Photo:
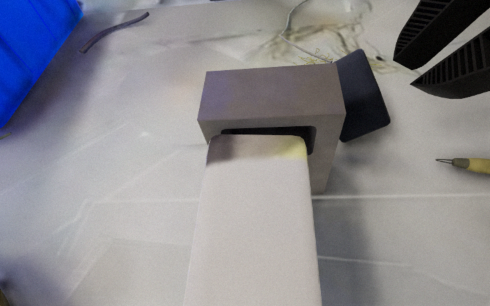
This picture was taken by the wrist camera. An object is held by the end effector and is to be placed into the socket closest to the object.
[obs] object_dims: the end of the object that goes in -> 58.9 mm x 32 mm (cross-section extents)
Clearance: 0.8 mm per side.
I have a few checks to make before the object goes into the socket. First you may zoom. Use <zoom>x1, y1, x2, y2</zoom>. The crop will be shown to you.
<zoom>130, 16, 420, 306</zoom>
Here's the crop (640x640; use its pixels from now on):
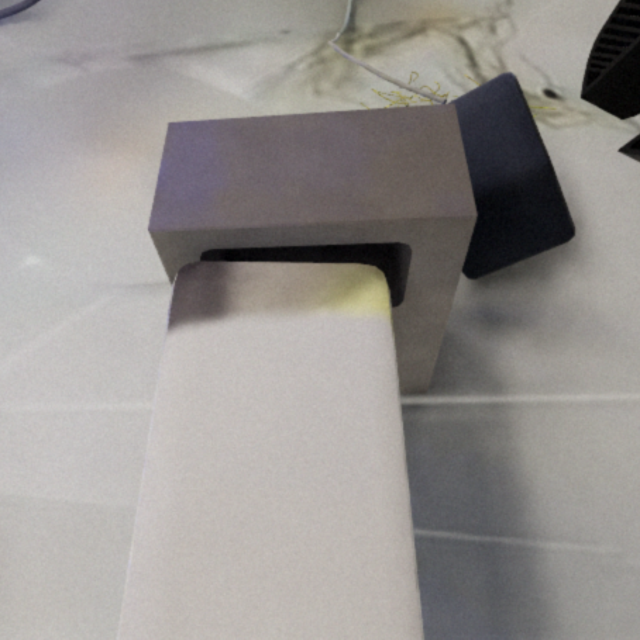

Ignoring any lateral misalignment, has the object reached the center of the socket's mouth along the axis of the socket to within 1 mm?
No

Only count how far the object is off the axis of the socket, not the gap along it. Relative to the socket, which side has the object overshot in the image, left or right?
Left
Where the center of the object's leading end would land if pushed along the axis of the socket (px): (280, 273)
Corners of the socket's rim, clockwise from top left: (196, 249), (413, 241), (403, 308), (217, 312)
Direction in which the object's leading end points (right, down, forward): [0.04, -0.83, 0.55]

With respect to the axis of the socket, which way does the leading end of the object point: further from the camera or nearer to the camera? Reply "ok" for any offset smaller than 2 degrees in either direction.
ok

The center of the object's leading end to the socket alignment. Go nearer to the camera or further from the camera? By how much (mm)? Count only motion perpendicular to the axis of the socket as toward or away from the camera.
3 mm further

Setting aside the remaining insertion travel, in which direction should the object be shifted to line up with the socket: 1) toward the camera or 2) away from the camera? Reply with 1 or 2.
2
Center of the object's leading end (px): (280, 289)

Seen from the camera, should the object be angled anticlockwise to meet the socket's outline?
Yes

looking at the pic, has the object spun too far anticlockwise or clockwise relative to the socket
clockwise
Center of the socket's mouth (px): (305, 280)
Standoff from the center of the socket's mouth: 6 mm
